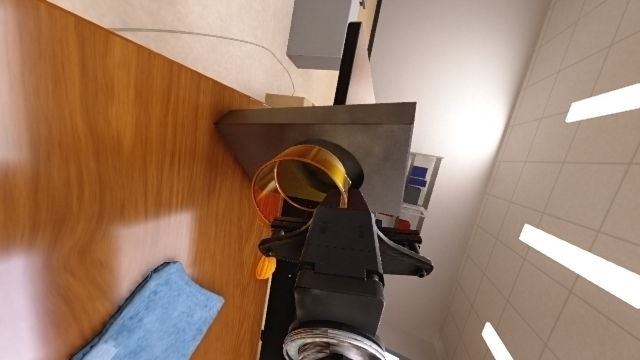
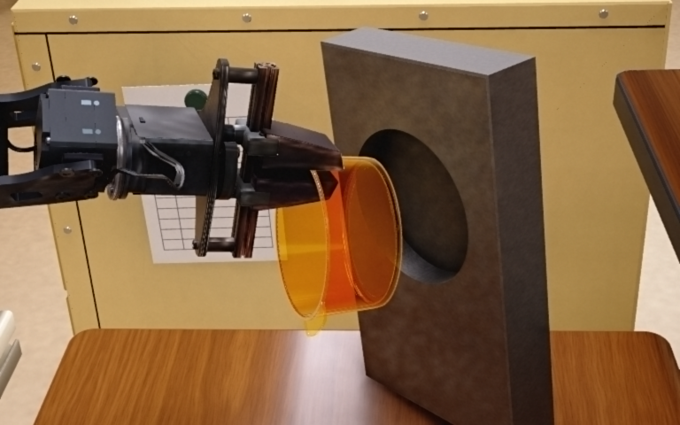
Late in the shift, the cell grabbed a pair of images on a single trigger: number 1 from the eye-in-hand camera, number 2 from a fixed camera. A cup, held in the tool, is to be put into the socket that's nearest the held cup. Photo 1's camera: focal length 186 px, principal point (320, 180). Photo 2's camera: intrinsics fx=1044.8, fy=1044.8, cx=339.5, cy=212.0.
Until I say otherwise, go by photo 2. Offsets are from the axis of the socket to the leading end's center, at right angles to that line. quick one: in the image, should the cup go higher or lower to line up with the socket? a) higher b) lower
a

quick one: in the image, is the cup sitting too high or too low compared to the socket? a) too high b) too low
b

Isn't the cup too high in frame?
No

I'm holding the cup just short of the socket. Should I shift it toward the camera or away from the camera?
I should shift it toward the camera.

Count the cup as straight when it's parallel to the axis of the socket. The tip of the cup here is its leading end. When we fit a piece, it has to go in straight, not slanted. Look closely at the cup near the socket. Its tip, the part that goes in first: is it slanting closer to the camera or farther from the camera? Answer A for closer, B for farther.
A

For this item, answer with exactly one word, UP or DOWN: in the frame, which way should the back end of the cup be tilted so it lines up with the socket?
DOWN

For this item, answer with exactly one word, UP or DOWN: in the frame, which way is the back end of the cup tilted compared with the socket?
UP

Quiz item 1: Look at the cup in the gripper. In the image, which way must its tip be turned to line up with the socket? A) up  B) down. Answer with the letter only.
A
